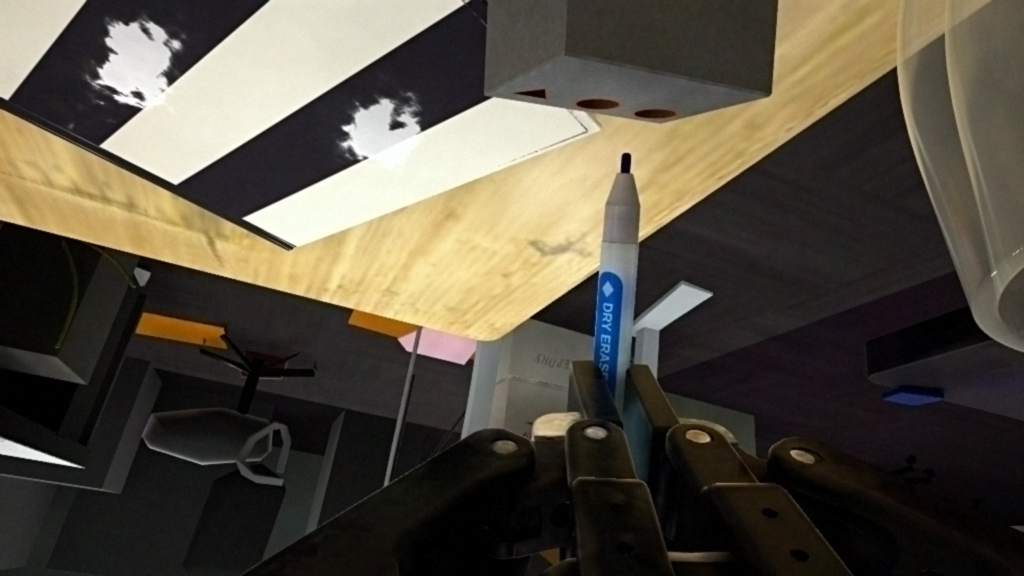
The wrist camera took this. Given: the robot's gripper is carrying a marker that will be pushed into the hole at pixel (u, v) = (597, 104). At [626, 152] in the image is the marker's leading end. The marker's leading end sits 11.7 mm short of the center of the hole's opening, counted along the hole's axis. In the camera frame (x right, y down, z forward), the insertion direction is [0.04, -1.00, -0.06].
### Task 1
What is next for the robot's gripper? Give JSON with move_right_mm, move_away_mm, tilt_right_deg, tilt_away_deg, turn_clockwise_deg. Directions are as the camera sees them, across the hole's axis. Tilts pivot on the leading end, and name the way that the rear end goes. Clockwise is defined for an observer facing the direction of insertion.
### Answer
{"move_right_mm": -7.8, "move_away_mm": -0.1, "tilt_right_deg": 1, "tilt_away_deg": -6, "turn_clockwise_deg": 0}
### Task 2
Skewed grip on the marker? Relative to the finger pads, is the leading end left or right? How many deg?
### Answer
Right, 0.4°
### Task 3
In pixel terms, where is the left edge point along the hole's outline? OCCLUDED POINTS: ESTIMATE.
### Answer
[576, 104]
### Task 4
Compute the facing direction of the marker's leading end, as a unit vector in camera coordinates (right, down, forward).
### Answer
[0.04, -0.99, -0.17]
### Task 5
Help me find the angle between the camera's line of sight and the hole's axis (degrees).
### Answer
77.0°
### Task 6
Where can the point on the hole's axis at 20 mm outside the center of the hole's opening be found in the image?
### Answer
[593, 185]
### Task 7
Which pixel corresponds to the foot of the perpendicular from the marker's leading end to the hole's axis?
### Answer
[595, 151]
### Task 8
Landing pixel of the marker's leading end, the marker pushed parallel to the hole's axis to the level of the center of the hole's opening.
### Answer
[629, 104]
